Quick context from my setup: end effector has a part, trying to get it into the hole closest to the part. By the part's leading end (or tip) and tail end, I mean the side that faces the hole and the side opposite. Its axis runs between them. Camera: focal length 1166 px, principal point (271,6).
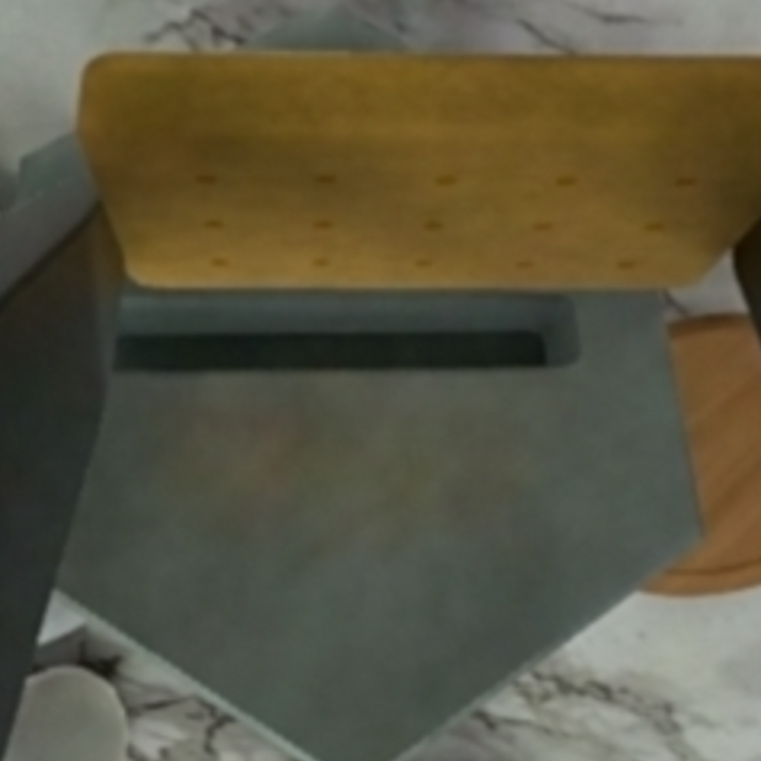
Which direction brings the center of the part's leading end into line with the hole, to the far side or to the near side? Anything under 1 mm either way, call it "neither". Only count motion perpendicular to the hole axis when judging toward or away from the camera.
near side
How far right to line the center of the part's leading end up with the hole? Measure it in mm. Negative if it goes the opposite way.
-5.3
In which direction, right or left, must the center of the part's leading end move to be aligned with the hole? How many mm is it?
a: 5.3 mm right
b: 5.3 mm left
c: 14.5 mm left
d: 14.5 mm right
b
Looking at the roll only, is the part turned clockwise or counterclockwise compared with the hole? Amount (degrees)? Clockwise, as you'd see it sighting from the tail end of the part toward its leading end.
1.0° clockwise
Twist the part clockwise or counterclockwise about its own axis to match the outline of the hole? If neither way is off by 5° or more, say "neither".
neither
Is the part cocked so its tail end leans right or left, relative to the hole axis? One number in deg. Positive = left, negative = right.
0.9
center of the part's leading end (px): (412,256)
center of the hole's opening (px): (337,332)
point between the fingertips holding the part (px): (413,227)
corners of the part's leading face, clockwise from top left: (138,221), (681,224), (694,293), (133,290)
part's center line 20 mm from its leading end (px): (438,177)
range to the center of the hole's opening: 14.8 cm
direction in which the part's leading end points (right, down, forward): [-0.01, 0.53, 0.85]
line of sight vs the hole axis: 15.7°
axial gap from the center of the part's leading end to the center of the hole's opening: 27.4 mm
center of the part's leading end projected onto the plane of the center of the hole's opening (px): (384,329)
